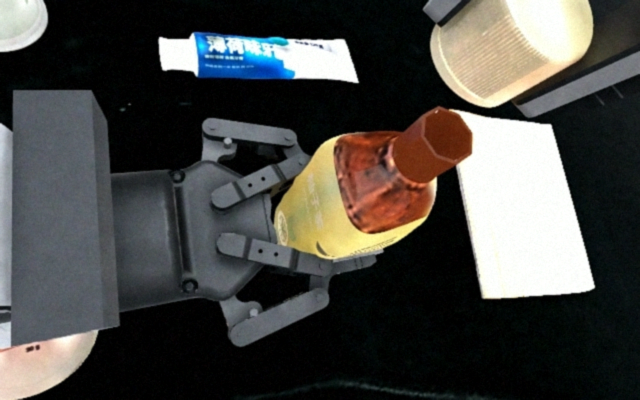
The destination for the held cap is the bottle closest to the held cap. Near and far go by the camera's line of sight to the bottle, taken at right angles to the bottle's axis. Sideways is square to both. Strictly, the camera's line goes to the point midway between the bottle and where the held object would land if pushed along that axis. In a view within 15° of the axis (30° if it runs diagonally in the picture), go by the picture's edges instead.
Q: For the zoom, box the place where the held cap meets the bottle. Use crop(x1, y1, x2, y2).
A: crop(270, 0, 550, 280)
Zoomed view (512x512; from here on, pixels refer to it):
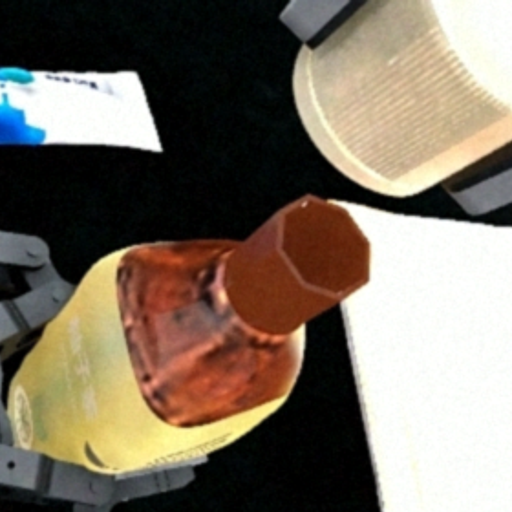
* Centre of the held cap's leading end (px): (368, 109)
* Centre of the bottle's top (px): (325, 246)
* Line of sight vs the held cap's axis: 52.1°
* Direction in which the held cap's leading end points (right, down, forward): [-0.35, 0.15, 0.92]
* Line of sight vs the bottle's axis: 46.7°
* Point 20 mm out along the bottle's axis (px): (395, 196)
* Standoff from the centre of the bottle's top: 3.11 cm
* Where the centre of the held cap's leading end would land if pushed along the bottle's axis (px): (263, 206)
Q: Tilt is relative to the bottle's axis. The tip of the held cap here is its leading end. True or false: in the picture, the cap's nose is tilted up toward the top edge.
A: True
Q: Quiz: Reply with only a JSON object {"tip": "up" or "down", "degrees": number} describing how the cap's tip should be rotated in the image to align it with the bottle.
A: {"tip": "down", "degrees": 7.6}
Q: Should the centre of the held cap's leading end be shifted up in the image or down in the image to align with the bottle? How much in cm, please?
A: 1.46 cm down
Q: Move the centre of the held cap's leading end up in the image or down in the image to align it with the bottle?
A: Down
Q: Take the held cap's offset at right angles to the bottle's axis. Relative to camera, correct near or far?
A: Far
